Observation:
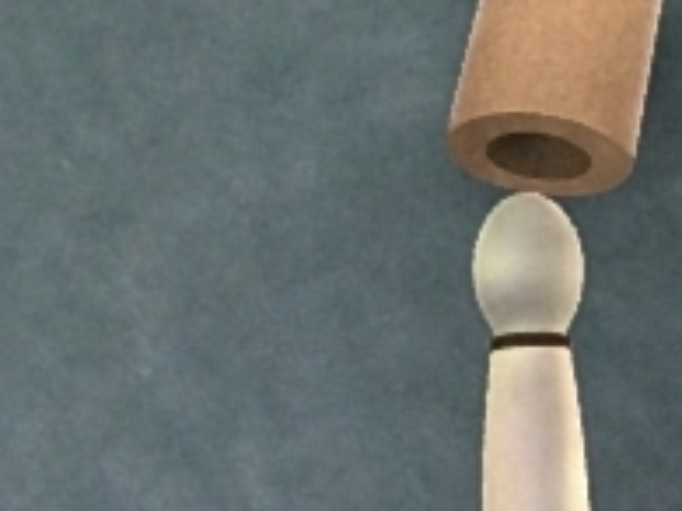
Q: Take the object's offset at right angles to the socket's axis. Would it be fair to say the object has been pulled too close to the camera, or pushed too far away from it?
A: pulled

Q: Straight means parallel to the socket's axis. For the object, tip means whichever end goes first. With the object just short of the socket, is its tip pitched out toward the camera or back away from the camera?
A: Out toward the camera

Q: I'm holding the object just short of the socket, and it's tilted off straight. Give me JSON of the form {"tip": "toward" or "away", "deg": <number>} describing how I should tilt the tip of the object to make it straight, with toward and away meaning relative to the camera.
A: {"tip": "away", "deg": 9}

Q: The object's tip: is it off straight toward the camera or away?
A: Toward, by 9°.

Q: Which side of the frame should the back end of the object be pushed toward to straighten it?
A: Left

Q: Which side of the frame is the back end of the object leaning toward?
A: Right

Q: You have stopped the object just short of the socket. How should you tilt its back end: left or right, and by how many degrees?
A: Left, 11°
